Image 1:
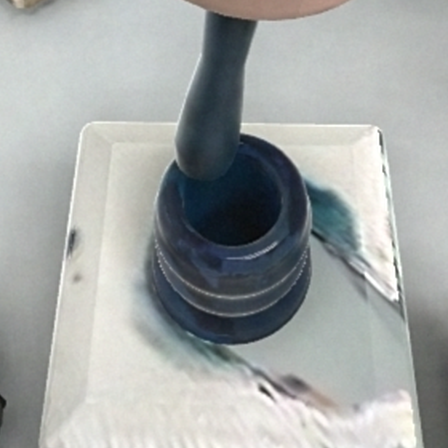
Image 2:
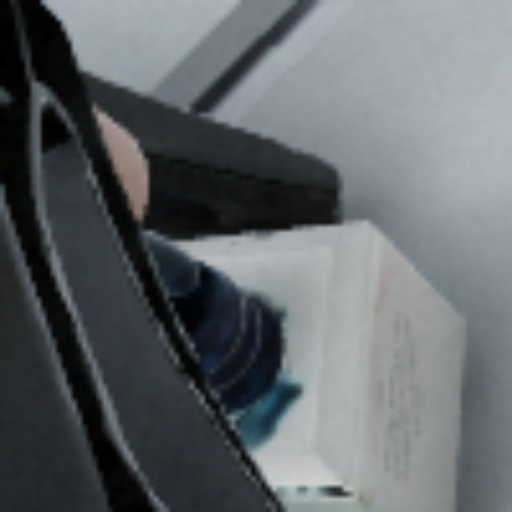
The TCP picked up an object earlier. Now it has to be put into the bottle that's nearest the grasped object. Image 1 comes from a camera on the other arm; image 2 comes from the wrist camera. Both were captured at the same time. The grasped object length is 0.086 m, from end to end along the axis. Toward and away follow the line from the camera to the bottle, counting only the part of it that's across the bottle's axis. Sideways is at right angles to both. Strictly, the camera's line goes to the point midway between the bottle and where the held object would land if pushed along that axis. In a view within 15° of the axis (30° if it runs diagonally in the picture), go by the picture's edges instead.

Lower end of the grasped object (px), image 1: (202, 163)
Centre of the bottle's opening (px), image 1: (232, 193)
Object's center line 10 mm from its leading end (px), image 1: (218, 82)
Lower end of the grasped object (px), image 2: (184, 279)
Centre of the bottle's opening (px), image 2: (169, 306)
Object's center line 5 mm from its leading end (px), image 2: (163, 264)
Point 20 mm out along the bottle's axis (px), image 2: (68, 221)
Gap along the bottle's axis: 1.1 mm
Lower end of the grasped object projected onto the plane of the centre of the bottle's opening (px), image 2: (189, 283)
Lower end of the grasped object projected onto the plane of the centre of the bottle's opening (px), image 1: (202, 170)

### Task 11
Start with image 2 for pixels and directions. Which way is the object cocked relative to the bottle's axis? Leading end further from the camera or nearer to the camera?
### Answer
Further

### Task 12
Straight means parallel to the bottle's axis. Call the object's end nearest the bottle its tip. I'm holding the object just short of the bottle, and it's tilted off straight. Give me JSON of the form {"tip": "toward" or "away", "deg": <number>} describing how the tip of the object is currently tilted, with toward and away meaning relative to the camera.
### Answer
{"tip": "away", "deg": 8.2}
